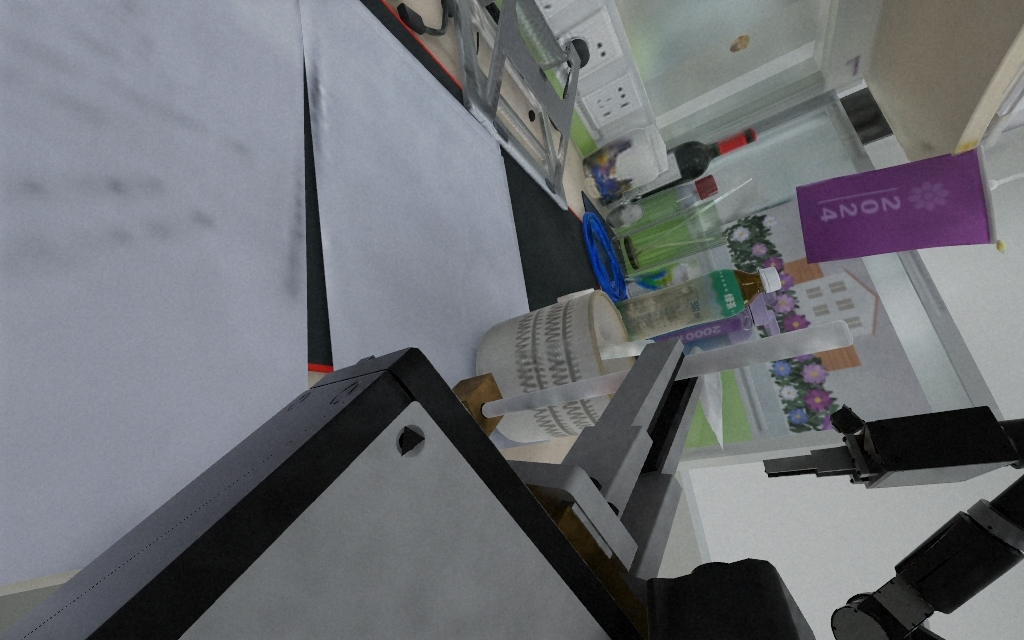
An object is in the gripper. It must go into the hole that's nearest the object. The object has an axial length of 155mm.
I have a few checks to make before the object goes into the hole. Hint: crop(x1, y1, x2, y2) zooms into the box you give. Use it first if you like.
crop(440, 370, 540, 470)
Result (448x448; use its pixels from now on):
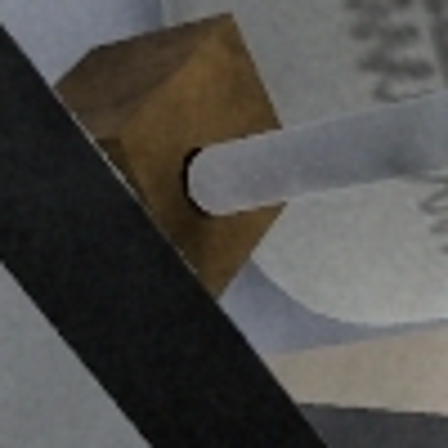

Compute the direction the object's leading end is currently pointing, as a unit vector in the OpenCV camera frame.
[-0.72, 0.29, 0.63]

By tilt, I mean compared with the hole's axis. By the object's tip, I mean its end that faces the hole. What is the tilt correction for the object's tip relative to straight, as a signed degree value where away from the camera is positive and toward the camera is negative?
-13°

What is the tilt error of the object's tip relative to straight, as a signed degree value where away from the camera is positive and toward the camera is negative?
+13°

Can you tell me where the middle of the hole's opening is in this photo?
(201, 183)

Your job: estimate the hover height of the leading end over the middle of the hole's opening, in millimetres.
3.1 mm

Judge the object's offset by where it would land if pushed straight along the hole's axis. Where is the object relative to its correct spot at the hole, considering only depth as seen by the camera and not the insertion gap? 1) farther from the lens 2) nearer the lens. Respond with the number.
2

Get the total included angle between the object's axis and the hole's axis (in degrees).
13°
